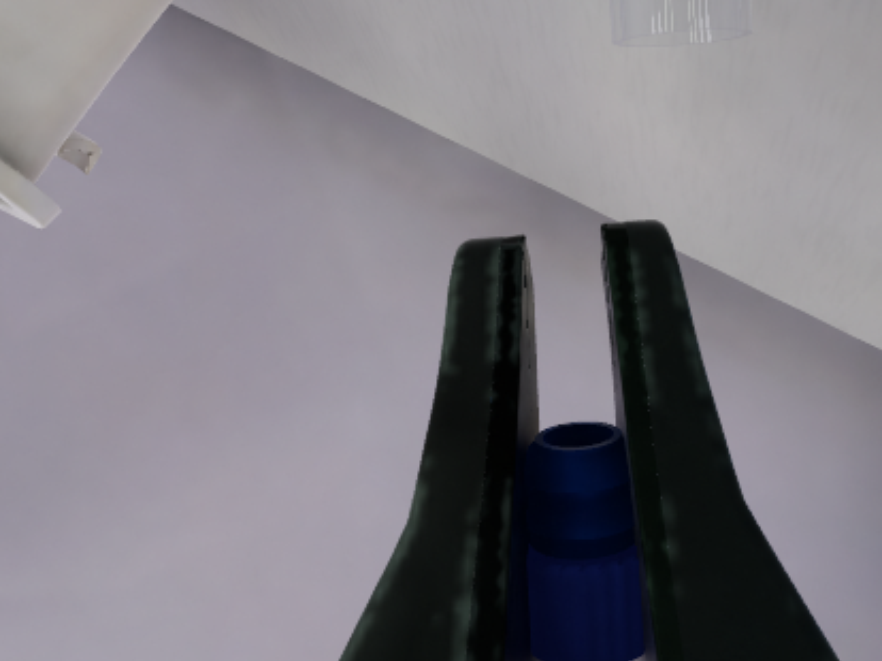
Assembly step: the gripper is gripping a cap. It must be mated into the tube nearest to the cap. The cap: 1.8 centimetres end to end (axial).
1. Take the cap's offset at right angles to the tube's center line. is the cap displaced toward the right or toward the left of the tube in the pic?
toward the left
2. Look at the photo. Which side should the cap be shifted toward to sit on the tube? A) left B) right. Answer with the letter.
B
